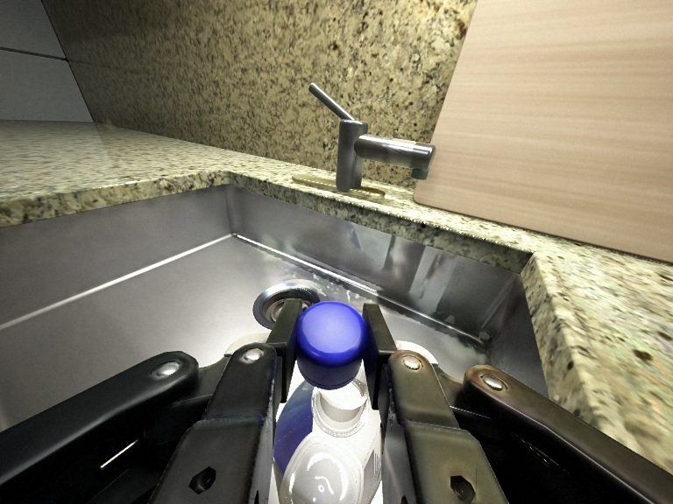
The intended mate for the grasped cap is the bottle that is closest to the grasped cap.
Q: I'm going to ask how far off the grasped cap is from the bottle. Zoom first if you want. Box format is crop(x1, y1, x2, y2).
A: crop(260, 300, 410, 450)
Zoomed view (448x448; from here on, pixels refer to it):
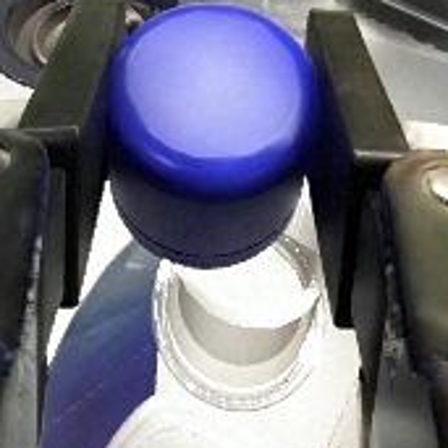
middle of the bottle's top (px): (251, 237)
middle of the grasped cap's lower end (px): (206, 164)
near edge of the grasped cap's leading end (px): (188, 269)
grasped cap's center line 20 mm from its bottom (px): (213, 86)
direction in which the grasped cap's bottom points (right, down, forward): [-0.07, 0.81, 0.58]
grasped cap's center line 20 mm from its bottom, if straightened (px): (214, 77)
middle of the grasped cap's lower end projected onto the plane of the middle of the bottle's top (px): (201, 208)
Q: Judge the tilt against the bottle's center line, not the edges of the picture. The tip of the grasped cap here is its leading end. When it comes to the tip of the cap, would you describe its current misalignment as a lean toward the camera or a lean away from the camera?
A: Away
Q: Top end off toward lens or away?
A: toward
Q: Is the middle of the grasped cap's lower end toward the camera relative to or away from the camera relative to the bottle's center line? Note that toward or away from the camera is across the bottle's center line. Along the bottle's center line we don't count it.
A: away
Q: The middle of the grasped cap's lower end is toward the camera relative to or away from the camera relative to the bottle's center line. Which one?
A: away
